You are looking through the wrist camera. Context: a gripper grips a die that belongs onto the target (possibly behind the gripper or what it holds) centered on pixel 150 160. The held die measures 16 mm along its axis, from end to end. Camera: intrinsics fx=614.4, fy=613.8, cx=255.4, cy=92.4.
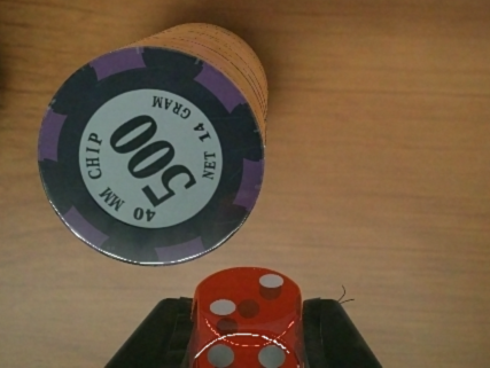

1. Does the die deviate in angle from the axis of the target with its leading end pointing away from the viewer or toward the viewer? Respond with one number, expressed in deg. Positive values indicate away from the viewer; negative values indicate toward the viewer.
-5
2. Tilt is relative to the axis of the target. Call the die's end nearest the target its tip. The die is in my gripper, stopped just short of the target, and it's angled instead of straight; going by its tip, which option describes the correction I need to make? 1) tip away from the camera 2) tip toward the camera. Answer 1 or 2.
1
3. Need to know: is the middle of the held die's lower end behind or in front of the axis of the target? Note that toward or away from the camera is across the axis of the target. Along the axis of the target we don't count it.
Behind
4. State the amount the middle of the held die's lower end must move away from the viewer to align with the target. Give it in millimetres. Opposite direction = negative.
-15.7
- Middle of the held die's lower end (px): x=248, y=308
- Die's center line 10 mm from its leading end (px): x=247, y=349
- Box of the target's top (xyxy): [36, 45, 264, 267]
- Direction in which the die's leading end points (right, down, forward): [0.01, -0.26, 0.97]
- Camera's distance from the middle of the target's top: 10.9 cm
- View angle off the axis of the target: 19 degrees
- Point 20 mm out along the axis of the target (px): x=124, y=197
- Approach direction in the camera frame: [0.02, -0.16, 0.99]
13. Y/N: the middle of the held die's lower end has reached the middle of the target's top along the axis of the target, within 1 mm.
No
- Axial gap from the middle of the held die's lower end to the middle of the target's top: 11.7 mm
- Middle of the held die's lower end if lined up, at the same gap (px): x=136, y=180
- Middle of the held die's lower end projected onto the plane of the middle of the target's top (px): x=250, y=275
